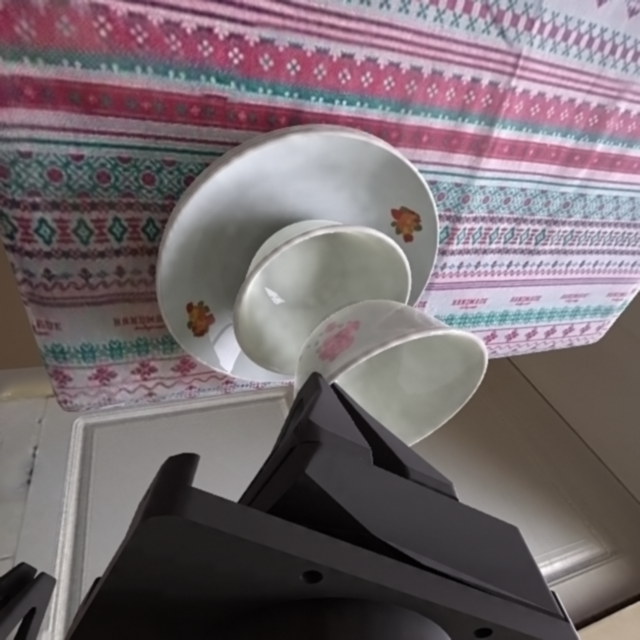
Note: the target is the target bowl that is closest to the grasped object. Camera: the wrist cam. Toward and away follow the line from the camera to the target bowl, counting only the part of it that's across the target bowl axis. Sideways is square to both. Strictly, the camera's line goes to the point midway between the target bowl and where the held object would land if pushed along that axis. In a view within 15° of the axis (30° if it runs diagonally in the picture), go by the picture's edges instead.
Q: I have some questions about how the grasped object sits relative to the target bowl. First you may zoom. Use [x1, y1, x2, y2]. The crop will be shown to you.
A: [110, 110, 460, 460]
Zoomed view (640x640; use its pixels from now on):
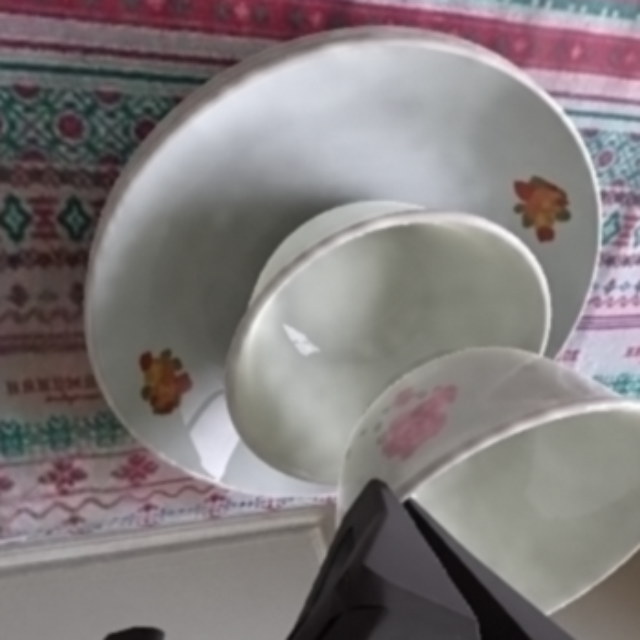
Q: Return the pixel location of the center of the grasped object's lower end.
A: (437, 411)
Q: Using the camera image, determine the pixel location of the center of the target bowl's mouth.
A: (398, 367)
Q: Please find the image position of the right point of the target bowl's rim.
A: (540, 289)
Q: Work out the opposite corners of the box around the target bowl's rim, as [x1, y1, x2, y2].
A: [237, 222, 543, 480]
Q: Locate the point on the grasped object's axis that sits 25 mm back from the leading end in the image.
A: (471, 469)
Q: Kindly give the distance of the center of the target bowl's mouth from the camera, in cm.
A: 23.4 cm
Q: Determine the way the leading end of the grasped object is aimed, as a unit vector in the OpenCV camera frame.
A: [-0.36, -0.66, 0.66]
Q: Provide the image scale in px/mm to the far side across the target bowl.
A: 2.3
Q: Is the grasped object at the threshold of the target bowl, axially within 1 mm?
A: no
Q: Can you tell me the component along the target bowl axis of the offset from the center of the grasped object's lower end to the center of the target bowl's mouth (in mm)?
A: 11
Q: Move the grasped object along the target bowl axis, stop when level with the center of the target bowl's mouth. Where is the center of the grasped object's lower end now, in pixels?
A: (425, 389)
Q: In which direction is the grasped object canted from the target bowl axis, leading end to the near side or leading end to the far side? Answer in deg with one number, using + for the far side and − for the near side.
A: -4.0
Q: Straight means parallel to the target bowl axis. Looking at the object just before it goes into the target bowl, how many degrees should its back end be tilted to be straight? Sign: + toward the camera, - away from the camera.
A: +4.0°
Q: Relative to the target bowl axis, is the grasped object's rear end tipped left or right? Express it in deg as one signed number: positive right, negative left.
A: +1.1
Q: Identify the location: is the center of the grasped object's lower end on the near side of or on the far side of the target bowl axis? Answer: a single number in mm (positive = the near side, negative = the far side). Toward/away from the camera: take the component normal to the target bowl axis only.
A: -15
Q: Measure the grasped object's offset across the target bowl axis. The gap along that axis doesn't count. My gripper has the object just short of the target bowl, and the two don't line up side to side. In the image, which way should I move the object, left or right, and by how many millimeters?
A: Left, 4 mm
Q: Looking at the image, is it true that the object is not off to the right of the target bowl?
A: No
